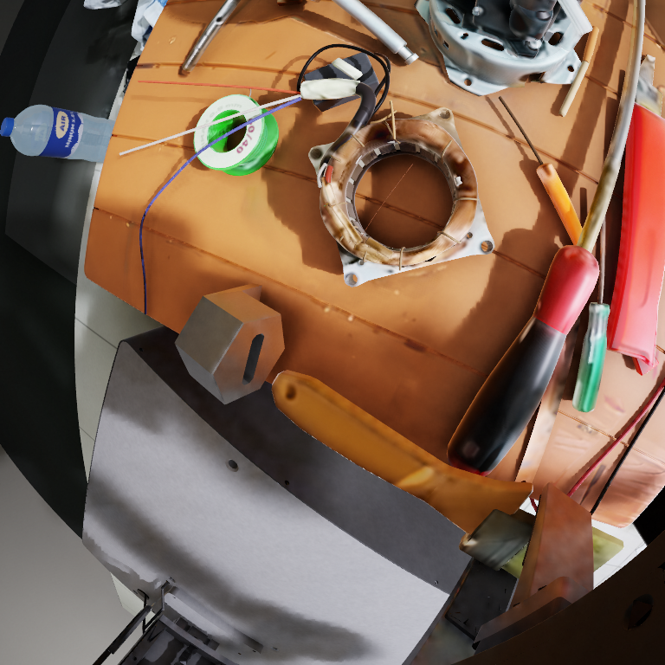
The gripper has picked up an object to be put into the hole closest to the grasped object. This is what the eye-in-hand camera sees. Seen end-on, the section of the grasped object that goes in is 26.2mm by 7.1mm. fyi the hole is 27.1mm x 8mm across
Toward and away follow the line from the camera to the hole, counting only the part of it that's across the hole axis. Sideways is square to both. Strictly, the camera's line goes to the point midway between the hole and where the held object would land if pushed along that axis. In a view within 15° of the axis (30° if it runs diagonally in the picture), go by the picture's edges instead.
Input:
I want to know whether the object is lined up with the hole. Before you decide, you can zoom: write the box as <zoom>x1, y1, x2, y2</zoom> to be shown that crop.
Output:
<zoom>240, 310, 480, 550</zoom>
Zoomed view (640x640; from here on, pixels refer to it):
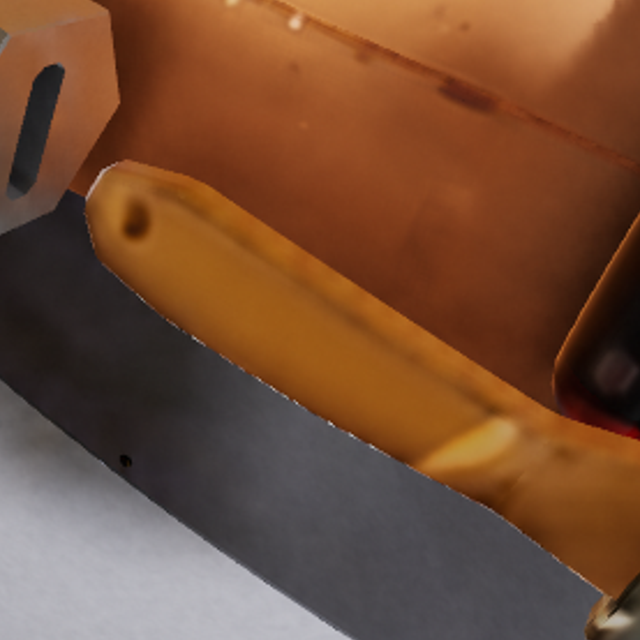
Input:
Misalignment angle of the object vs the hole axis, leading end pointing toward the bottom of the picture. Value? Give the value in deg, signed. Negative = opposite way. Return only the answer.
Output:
-0.5
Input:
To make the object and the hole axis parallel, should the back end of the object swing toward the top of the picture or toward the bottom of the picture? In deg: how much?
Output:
Up, 0.5 degrees
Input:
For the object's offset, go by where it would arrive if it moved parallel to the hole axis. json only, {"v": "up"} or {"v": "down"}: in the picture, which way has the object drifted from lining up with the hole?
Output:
{"v": "down"}
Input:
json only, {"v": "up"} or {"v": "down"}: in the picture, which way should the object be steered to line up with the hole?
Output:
{"v": "up"}
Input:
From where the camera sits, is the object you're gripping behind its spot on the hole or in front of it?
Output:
Behind
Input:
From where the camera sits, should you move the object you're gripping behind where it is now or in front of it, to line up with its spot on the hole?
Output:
In front
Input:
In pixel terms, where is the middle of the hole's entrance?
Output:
[34, 134]
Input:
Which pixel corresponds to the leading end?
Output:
[92, 189]
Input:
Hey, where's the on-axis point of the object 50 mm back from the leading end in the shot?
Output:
[327, 348]
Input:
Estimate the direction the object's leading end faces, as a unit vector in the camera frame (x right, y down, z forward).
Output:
[-0.80, -0.47, 0.37]
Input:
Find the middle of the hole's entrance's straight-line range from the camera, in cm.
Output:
15.6 cm
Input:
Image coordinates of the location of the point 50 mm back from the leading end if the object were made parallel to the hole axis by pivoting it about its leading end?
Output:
[328, 346]
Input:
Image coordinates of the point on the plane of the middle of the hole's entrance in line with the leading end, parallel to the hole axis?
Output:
[57, 164]
